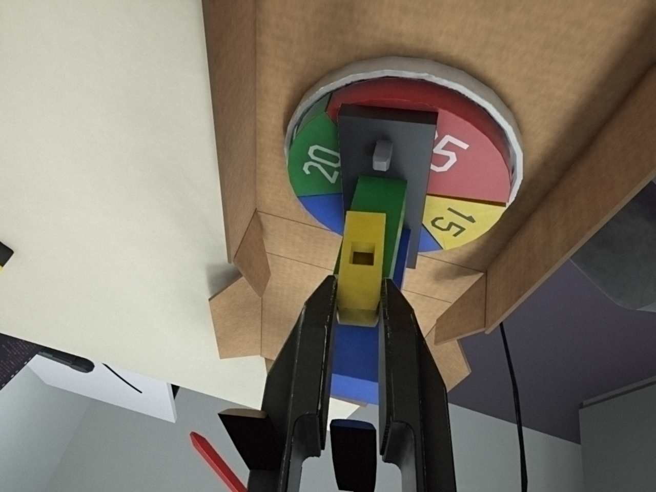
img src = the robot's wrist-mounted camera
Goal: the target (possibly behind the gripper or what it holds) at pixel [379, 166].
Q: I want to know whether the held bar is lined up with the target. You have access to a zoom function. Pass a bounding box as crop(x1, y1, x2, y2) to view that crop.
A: crop(250, 90, 470, 310)
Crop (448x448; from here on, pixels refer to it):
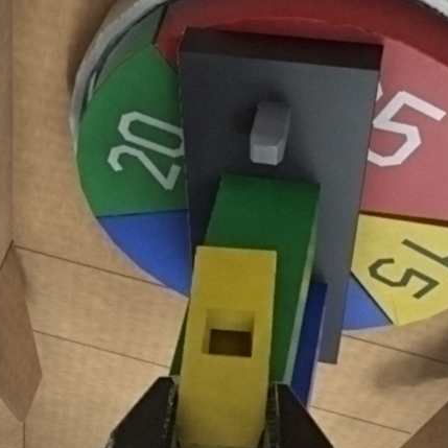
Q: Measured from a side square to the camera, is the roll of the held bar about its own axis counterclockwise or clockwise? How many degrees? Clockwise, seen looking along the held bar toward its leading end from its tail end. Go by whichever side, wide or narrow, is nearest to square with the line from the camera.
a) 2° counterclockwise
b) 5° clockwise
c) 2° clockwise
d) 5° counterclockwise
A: a
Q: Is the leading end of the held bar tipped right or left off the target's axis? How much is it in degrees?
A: 6° left
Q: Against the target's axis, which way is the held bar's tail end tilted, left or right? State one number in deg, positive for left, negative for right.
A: -6
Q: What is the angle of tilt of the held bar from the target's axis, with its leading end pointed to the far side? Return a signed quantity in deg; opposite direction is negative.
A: +1
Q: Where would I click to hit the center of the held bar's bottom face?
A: (235, 272)
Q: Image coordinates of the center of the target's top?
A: (264, 155)
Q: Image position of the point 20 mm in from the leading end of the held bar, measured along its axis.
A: (227, 364)
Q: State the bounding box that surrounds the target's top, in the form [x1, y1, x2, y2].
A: [250, 142, 279, 167]
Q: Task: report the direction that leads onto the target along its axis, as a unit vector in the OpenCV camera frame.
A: [0.23, -0.80, 0.56]
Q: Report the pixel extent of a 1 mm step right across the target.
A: 5.0
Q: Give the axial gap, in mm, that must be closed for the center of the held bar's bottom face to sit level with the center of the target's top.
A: 31 mm
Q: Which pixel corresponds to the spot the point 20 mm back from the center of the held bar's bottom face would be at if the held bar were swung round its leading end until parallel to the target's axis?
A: (213, 363)
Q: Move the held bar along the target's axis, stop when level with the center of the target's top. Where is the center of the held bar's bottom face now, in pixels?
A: (264, 153)
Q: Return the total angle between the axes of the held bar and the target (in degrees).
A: 7
